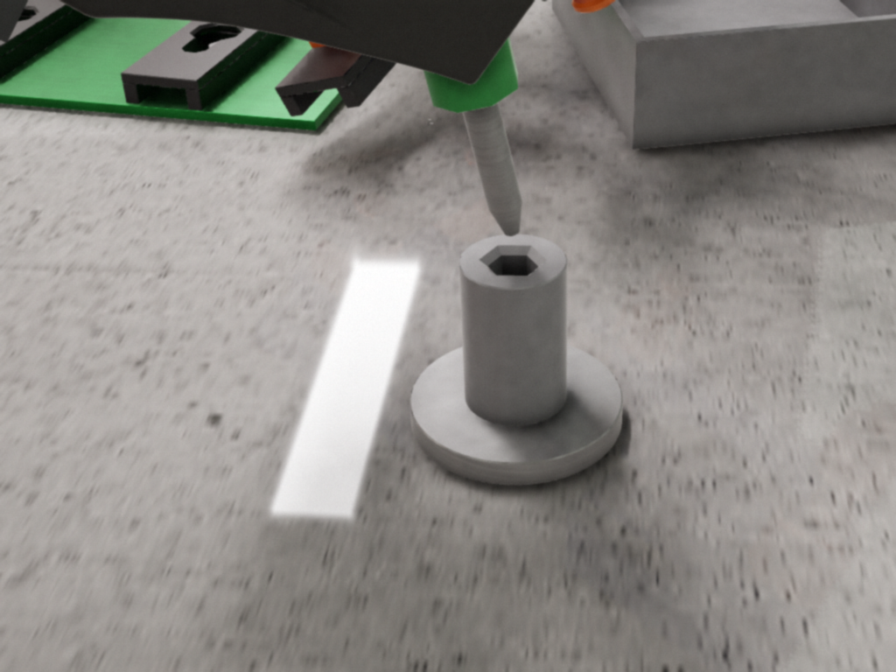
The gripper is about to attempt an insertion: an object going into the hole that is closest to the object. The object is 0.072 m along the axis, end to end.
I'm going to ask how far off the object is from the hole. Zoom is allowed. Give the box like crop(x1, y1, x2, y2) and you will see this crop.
crop(400, 60, 650, 310)
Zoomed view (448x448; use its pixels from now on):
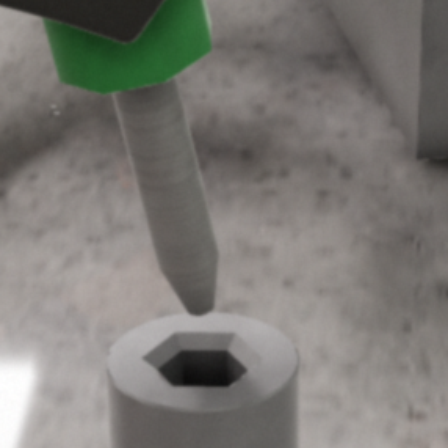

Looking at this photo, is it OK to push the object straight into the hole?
Not yet. Swing the object's top 11 degrees right and 3 degrees farther from the camera, pivoting on its lower end. Then guide it straight in.
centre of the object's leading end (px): [201, 309]
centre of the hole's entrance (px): [202, 359]
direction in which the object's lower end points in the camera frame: [0.24, 0.78, 0.57]
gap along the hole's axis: 6 mm
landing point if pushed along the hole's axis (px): [202, 355]
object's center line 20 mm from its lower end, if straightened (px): [198, 146]
